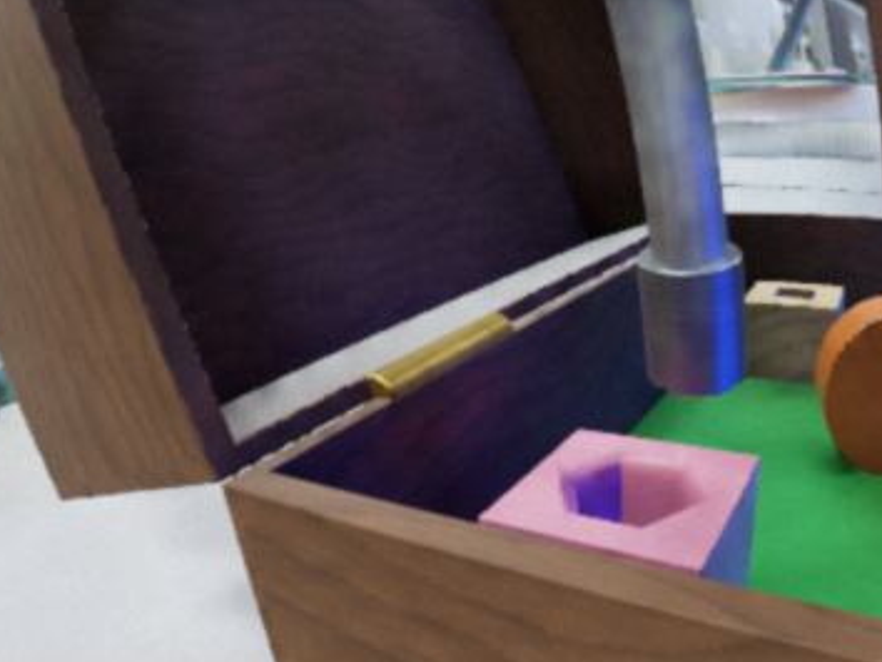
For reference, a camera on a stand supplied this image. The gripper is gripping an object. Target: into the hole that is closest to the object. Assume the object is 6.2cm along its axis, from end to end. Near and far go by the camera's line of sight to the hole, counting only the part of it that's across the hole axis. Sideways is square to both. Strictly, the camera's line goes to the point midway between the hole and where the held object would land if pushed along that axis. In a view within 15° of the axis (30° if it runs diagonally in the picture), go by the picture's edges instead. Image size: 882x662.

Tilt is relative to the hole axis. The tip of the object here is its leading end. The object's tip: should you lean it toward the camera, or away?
toward

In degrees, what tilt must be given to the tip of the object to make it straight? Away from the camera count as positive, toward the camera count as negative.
-9°

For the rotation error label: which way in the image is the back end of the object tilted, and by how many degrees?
Left, 2°

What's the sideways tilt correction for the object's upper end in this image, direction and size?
Right, 2°
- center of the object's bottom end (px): (697, 373)
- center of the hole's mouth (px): (630, 485)
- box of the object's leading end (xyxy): [648, 350, 746, 399]
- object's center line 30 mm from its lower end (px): (667, 98)
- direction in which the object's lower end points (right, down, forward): [0.29, 0.83, 0.48]
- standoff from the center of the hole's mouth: 12.1 mm
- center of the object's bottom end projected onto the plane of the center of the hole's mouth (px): (695, 471)
